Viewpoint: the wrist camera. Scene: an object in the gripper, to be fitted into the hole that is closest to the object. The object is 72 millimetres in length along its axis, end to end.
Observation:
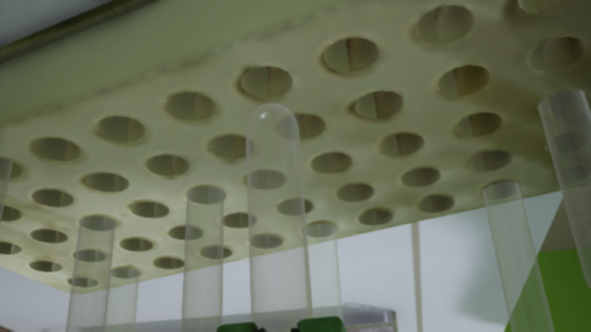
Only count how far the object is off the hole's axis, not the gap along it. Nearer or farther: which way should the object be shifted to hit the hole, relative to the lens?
Farther
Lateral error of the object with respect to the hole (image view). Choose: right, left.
Right
